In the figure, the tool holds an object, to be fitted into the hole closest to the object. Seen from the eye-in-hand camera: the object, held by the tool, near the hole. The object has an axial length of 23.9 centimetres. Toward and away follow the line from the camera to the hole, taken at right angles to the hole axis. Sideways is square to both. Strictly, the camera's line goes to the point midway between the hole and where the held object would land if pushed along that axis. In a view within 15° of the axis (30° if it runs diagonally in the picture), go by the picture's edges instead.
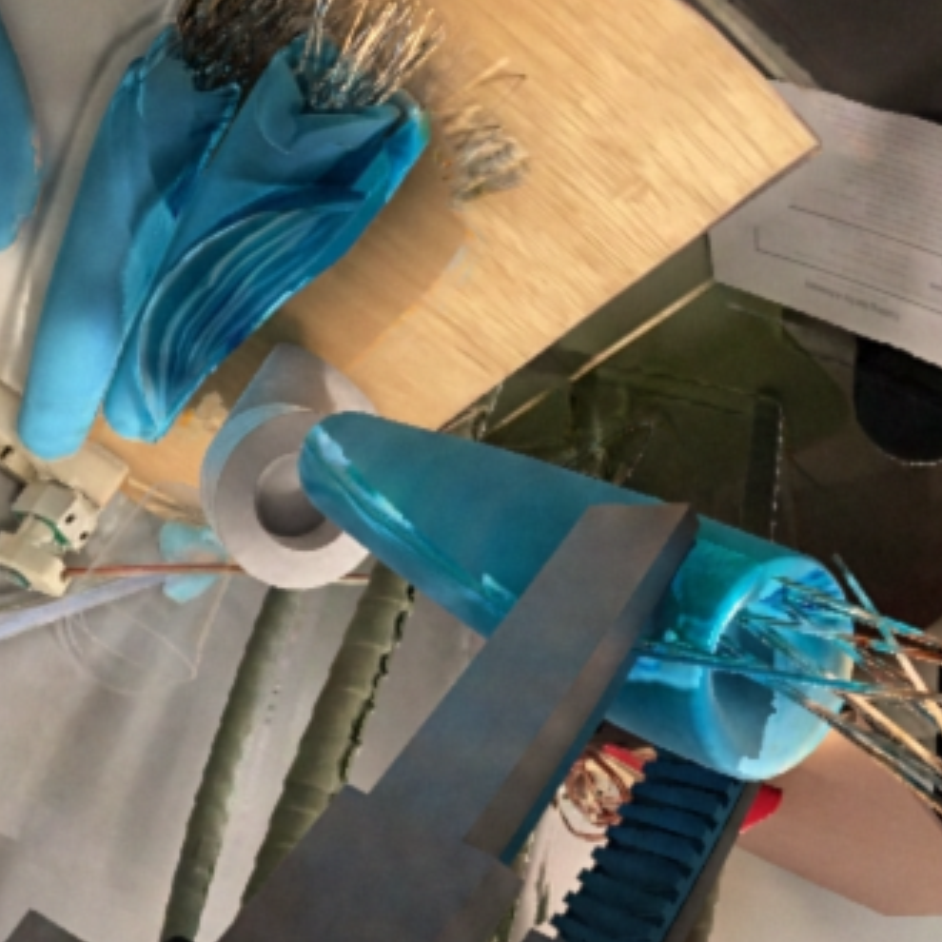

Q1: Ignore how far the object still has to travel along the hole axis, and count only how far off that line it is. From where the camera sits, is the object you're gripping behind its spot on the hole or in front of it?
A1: In front
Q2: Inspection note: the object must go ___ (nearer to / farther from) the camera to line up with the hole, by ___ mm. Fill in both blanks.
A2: Farther from, 9.9 mm
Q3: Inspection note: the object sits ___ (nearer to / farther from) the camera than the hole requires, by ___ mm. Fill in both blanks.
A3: Nearer to, 9.9 mm
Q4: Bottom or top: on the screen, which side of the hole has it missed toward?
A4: top
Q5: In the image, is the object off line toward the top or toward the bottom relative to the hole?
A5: Toward the top
